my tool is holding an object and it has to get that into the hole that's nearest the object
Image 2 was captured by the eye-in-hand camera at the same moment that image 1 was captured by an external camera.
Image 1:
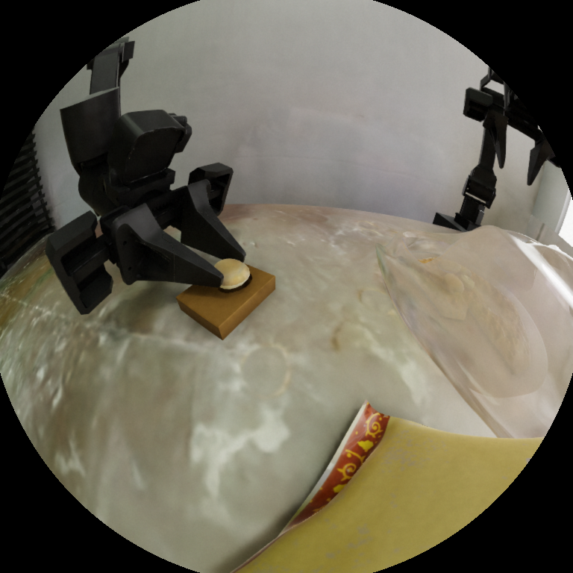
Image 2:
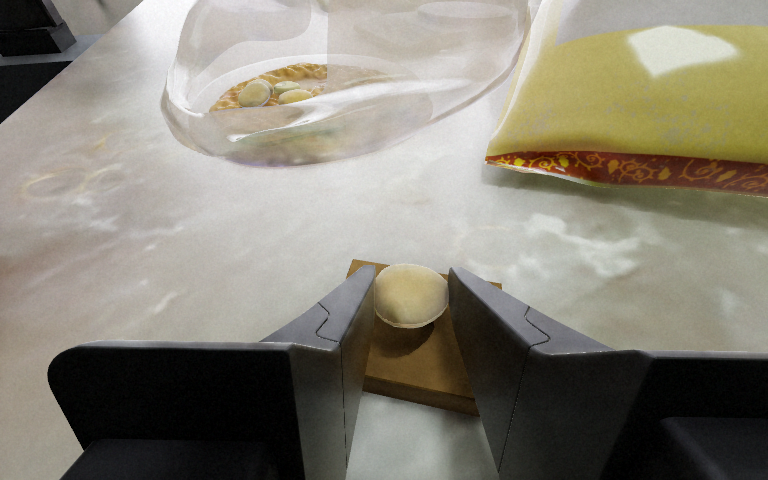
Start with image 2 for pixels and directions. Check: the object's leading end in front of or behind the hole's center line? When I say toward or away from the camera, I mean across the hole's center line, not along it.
Behind
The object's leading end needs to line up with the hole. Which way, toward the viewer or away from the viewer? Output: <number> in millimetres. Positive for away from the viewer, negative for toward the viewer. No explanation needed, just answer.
-3.4
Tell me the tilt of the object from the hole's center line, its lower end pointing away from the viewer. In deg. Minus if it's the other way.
-8
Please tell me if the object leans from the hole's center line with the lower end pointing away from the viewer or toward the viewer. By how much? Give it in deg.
8 degrees toward
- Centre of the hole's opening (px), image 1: (232, 279)
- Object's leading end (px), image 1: (230, 277)
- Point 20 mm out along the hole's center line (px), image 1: (228, 257)
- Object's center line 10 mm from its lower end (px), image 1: (230, 266)
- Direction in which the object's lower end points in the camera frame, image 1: [-0.17, 0.72, 0.67]
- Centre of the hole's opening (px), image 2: (393, 318)
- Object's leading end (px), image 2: (409, 301)
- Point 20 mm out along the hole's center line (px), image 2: (395, 285)
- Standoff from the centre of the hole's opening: 6.5 mm
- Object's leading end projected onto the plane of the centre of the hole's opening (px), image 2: (408, 311)
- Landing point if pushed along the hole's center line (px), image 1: (231, 284)
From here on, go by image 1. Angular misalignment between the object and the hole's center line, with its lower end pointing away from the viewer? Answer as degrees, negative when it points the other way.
5
